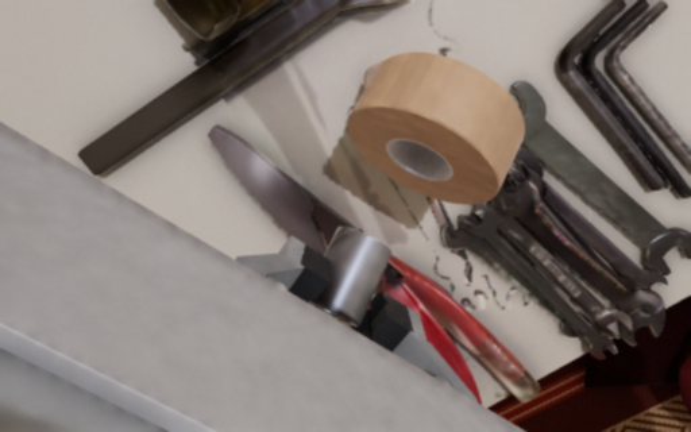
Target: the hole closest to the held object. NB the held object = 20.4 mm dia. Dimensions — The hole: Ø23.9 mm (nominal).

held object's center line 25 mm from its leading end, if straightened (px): (328, 306)
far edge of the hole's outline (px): (411, 172)
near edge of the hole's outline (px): (426, 147)
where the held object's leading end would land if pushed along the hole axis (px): (409, 156)
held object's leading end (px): (364, 240)
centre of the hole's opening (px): (418, 160)
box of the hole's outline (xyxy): [388, 140, 450, 179]
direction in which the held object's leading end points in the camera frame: [0.43, -0.87, 0.25]
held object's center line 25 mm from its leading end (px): (332, 308)
